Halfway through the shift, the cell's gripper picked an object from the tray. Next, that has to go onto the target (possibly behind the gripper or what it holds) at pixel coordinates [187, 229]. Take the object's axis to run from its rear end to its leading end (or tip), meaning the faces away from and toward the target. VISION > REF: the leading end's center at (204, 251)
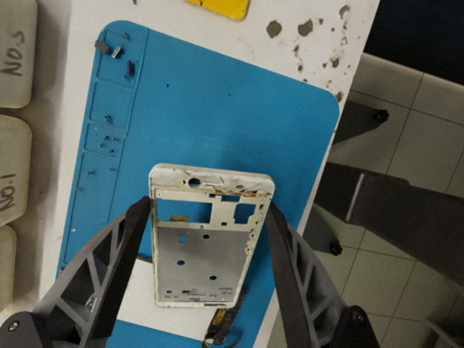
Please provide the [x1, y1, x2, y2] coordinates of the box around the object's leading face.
[150, 161, 275, 302]

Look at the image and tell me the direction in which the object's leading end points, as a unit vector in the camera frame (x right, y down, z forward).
[-0.08, -0.50, 0.86]

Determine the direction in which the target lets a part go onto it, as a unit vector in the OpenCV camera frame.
[-0.09, -0.18, 0.98]

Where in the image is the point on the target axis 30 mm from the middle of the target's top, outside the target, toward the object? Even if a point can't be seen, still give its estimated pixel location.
(181, 247)

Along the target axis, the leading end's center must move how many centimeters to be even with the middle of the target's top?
2.90 cm

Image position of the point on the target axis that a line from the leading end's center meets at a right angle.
(182, 247)

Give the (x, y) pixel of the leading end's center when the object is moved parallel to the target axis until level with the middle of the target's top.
(205, 233)

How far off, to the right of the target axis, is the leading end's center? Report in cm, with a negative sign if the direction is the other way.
1.73

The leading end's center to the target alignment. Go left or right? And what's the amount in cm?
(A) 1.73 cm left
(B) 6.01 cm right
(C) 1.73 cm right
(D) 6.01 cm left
A

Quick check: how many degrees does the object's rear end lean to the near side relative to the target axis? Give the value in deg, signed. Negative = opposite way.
-20

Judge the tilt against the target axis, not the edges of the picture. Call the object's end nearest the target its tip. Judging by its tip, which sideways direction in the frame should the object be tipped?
Right

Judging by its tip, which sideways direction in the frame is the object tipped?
Left

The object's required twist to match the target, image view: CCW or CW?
CW

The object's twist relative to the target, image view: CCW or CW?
CCW

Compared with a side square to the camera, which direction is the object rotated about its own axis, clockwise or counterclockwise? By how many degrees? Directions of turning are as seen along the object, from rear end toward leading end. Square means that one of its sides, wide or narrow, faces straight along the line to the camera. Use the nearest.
clockwise, 4 deg
